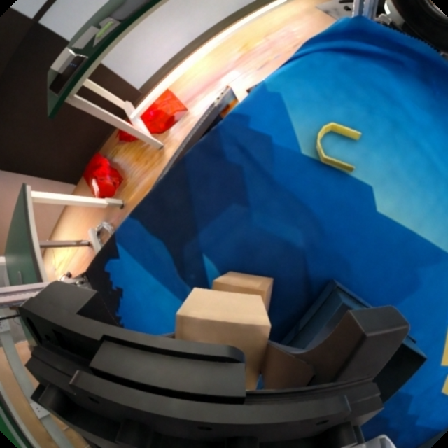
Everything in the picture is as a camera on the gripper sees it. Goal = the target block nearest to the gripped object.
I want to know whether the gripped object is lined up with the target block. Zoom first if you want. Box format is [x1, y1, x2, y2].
[160, 250, 290, 380]
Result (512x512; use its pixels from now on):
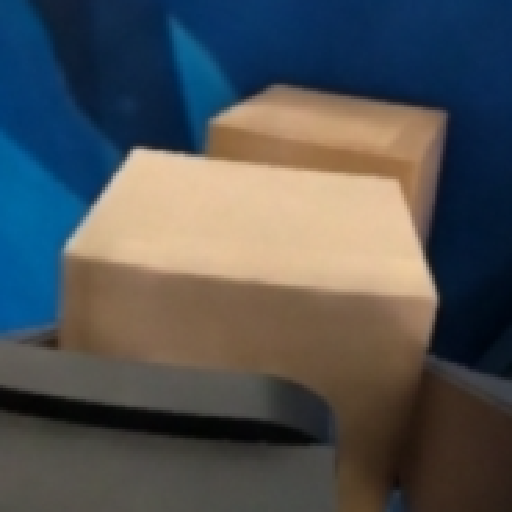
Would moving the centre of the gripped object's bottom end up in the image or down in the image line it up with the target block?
down
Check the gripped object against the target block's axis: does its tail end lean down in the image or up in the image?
down
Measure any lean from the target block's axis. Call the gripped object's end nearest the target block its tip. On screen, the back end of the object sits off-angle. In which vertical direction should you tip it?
Up
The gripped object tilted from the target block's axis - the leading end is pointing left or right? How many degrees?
left, 16.5°
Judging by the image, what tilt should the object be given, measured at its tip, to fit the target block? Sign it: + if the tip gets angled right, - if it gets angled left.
16.5°
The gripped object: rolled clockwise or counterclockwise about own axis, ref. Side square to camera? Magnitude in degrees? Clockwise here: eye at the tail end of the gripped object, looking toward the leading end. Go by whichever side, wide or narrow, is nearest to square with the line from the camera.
counterclockwise, 0.9°
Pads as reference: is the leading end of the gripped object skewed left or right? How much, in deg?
right, 2.0°
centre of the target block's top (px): [297, 239]
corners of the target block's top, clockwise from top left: [206, 119], [421, 158], [387, 352], [188, 303]
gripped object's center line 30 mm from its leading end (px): [241, 347]
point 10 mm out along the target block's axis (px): [286, 251]
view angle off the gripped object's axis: 26.4°
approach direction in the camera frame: [0.34, 0.04, 0.94]
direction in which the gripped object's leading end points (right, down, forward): [0.06, 0.01, 1.00]
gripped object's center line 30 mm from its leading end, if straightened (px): [199, 338]
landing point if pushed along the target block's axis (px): [301, 228]
